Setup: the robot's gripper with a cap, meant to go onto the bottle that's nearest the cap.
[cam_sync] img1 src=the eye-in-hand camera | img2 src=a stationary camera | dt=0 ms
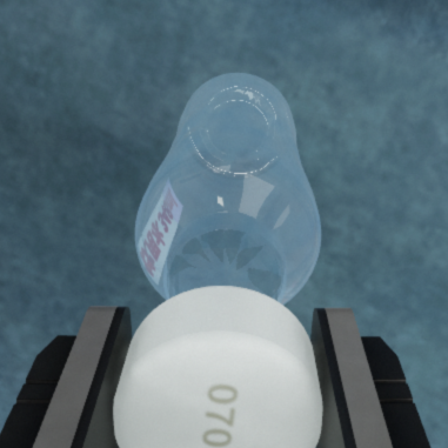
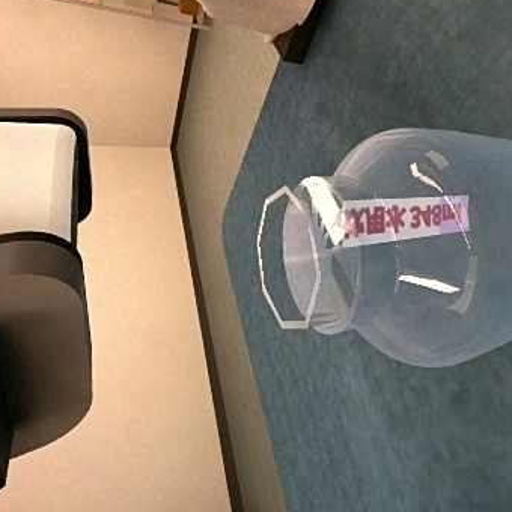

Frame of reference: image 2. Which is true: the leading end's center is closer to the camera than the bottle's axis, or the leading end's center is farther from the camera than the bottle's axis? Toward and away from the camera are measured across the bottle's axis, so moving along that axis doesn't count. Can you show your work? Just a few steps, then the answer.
Image 2: leading end at (74, 244), bottle at (283, 256)
Image 1: leading end at (221, 362), bottle at (223, 296)
Let g be the gap along the axis, d the offset away from image 2's camera, and s the offset downward in image 2
s ≈ -6.3 mm
In image 2 it looks 30.9 mm out along the axis: 0.91 g + 0.42 d + 0.02 s = 30.9
In image 1 it looks 0.7 mm across the axis (right is positive): -0.76 d + 0.65 s = 0.7
Solving: g = 37.0 mm, d = -6.3 mm
Final answer: Closer
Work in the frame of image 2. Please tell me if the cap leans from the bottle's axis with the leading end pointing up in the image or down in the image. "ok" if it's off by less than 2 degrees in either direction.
ok
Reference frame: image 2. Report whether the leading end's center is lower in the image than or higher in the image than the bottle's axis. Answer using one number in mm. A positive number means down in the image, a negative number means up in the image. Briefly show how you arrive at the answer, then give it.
Leading end at (74, 244), bottle at (283, 256)
Gap along the axis ≈ 37.2 mm
Pushed straight on, it lands at (294, 224)
Its miss has a component of 30.8 px up in the image
Scale that way ≈ 4.91 px/mm
Offset = 30.8 / 4.91 = 6.3 mm
Final answer: -6.3
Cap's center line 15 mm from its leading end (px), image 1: (218, 420)
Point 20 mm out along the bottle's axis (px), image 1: (219, 344)
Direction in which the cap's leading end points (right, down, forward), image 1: [-0.04, -0.35, 0.94]
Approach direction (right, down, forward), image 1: [-0.03, -0.34, 0.94]
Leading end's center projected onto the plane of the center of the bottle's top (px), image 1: (228, 267)
